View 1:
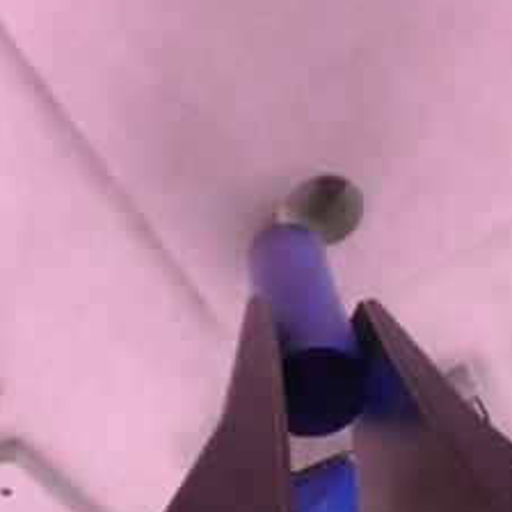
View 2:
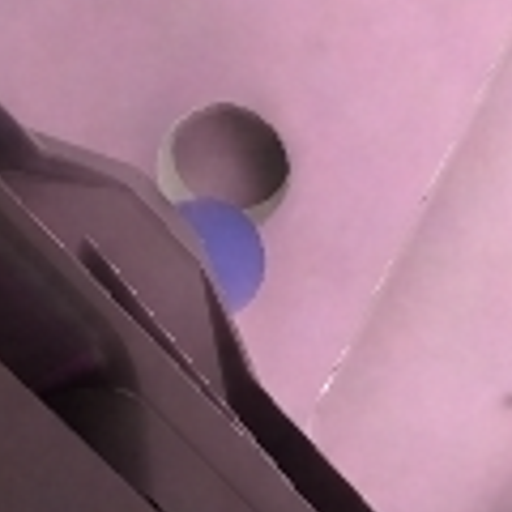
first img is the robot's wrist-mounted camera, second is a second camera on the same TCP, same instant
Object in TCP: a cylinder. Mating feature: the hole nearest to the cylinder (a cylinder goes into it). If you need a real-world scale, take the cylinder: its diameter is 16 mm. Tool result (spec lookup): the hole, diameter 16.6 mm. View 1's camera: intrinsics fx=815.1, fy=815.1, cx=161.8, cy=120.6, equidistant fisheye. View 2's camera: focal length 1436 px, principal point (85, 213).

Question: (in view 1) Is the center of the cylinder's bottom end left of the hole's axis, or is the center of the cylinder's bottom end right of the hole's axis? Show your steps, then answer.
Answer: Leading end at (285, 259), hole at (321, 212)
Gap along the axis ≈ 4.9 mm
Pushed straight in, it lands at (282, 245)
Its miss has a component of 47.4 px left
Scale that way ≈ 4.98 px/mm
Offset = 47.4 / 4.98 = 9.5 mm
So: left

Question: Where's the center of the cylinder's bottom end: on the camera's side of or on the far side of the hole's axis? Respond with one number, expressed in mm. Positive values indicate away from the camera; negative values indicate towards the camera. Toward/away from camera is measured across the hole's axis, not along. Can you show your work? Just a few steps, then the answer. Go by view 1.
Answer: View 1: leading end at (285, 259), hole at (321, 212)
View 2: leading end at (205, 259), hole at (222, 170)
Let g be the gap along the axis, d the offset away from view 1's camera, and s the offset to the right in view 1
s ≈ -9.5 mm
In view 1 it looks 6.6 mm out along the axis: 0.58 g + 0.82 d + 0.04 s = 6.6
In view 2 it looks 3.2 mm across the axis (right is positive): 0.98 d + 0.19 s = 3.2
Solving: g = 4.8 mm, d = 5.1 mm
So: 5.1

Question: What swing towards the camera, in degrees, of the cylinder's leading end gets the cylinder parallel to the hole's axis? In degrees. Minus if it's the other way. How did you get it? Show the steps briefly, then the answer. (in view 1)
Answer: Leading end at (285, 259)
30 mm back along its center line: (302, 332)
If it were straight, that would be at (309, 364)
The difference has a component of 29.0 px towards the camera
At about 4.26 px/mm, that's 29.0 / 4.26 = 6.8 mm
Its rear end leans asin(6.8 / 30) = 13° that way, so its leading end points away from the camera
So: 13
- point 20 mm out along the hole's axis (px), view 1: (341, 273)
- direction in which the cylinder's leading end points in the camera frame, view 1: [0.05, -0.24, 0.97]
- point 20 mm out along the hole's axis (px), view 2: (205, 204)
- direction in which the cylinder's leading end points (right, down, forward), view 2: [0.36, -0.07, 0.93]
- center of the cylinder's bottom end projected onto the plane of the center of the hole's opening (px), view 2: (209, 249)
